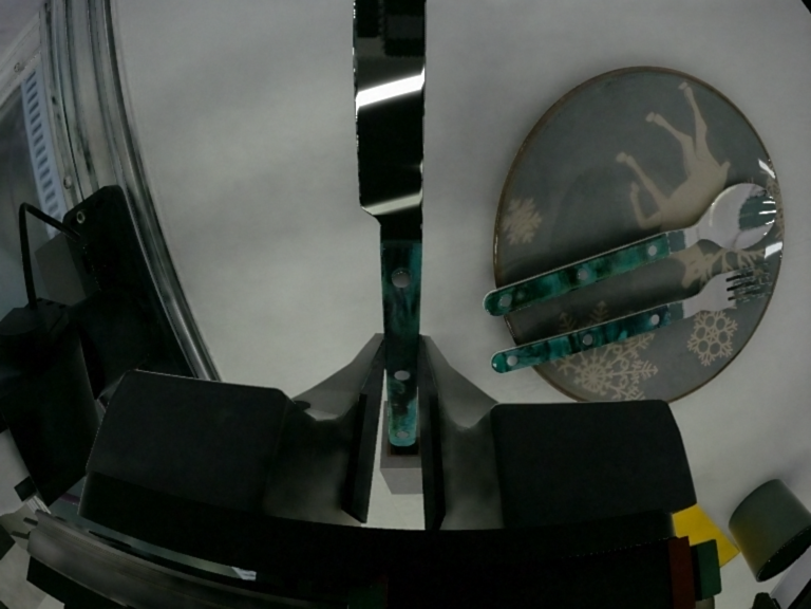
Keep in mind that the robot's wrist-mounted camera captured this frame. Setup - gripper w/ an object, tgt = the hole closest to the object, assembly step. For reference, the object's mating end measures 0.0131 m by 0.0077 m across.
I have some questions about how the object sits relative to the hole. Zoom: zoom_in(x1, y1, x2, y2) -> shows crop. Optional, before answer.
zoom_in(350, 380, 460, 490)
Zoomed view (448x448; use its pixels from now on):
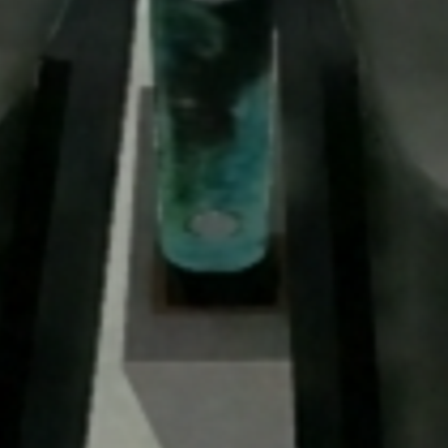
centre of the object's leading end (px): [214, 248]
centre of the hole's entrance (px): [222, 274]
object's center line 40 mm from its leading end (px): [213, 67]
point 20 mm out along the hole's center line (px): [203, 205]
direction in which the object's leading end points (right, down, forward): [0.00, 0.75, 0.66]
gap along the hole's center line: 0.54 cm
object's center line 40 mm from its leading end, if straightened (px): [169, 87]
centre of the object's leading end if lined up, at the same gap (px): [217, 257]
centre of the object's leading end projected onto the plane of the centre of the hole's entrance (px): [219, 266]
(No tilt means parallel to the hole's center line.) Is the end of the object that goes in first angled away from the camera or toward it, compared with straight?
toward
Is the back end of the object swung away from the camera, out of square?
Yes
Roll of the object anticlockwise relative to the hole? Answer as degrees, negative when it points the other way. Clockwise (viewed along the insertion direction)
1
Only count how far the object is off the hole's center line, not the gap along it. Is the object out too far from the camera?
Yes
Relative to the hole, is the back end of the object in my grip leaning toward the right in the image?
Yes
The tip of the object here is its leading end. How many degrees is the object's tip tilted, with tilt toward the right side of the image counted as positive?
-7°
